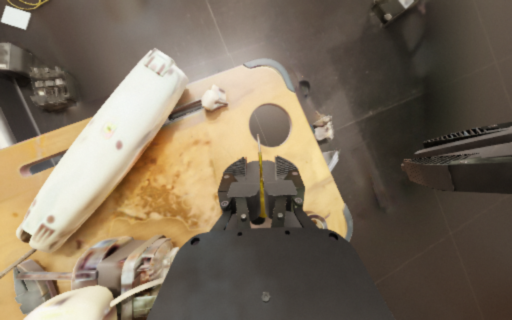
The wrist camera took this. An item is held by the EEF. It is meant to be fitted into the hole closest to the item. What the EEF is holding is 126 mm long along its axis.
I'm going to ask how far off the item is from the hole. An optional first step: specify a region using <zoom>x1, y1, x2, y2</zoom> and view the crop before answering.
<zoom>220, 140, 320, 240</zoom>
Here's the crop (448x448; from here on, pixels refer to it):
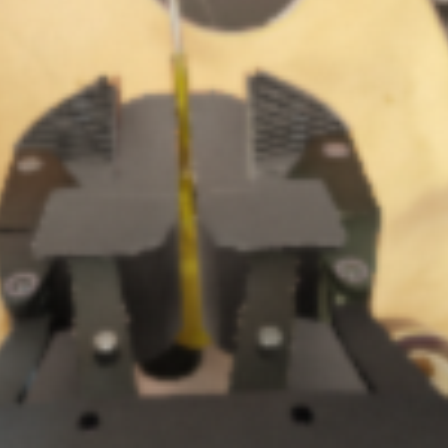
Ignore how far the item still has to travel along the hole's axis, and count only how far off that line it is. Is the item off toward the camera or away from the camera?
away from the camera
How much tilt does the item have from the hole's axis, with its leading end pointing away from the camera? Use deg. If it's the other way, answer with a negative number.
8
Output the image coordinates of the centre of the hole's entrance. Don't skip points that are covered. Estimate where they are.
(169,357)
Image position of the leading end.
(195,330)
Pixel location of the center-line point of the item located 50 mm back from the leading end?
(188,210)
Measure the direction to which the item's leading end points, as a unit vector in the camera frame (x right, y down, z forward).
[0.07, 0.91, 0.41]
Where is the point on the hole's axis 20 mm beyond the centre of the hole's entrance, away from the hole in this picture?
(165,306)
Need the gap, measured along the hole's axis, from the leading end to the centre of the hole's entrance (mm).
2.2 mm
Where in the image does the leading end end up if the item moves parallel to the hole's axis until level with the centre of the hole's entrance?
(196,336)
